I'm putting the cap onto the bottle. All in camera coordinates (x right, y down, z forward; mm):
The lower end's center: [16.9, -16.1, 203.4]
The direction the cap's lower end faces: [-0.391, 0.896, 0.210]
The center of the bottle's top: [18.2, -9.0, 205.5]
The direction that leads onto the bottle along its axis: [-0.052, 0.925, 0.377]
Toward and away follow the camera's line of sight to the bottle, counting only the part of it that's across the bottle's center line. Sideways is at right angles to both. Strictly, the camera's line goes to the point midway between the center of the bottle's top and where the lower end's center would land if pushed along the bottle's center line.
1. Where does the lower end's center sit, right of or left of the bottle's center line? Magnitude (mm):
1.8 mm left
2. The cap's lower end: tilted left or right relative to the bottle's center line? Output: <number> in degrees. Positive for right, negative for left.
-19
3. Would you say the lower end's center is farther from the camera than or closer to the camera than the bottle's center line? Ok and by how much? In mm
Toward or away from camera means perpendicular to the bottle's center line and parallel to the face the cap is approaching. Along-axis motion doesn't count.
0.6 mm farther
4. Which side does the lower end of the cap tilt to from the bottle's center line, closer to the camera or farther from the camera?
closer
